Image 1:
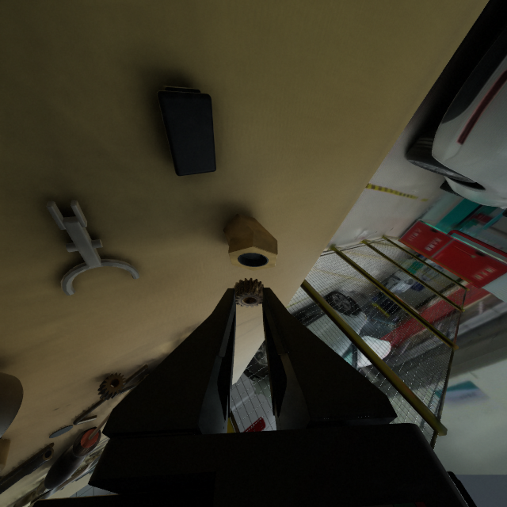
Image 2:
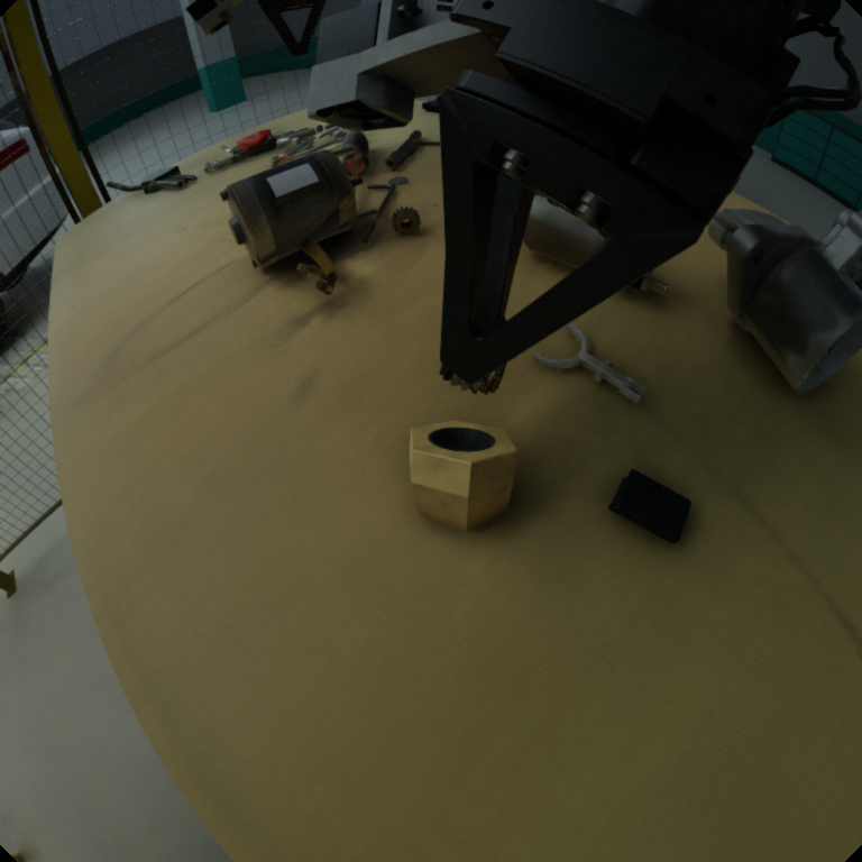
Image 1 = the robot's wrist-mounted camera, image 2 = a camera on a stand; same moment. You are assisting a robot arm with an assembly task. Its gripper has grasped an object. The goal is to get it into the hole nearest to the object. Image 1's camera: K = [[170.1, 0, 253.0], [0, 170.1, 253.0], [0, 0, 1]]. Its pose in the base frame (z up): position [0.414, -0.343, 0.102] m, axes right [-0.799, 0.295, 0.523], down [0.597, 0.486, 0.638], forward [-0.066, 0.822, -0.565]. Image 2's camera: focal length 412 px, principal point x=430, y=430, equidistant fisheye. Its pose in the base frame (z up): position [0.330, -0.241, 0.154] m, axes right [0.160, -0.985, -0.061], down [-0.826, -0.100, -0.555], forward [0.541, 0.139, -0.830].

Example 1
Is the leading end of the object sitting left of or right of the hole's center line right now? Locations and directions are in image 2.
Right

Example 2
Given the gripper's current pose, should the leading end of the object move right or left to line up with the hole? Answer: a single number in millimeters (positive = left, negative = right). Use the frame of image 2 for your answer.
+1.1

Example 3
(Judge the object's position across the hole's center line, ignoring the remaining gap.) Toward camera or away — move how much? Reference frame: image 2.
1.5 mm toward the camera.

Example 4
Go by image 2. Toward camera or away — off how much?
1.5 mm away from the camera.

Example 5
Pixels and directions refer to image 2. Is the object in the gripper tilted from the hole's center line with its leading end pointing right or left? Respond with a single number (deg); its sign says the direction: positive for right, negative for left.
-13

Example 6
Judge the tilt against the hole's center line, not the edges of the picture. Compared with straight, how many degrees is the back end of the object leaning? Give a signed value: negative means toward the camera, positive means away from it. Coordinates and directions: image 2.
-11°
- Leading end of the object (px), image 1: x=248, y=286
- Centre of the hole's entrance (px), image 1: x=253, y=260
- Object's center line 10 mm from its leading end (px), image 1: x=249, y=299
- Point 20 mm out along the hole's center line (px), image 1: x=251, y=285
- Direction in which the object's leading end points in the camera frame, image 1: [-0.04, -0.71, 0.70]
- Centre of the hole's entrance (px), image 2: x=461, y=438
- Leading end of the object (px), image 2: x=468, y=379
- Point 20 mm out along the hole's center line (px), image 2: x=465, y=383
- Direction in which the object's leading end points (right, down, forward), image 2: [-0.24, 0.82, 0.52]
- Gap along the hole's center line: 21.2 mm
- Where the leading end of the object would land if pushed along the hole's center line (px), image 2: x=464, y=437
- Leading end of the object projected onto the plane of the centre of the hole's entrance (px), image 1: x=250, y=260

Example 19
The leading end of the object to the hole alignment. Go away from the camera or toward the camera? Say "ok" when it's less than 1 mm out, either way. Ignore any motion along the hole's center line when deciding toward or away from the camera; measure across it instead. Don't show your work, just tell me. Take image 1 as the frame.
ok

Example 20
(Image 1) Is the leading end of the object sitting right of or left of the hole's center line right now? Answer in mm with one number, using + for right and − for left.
-1.8

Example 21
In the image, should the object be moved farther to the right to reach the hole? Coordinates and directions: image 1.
Yes
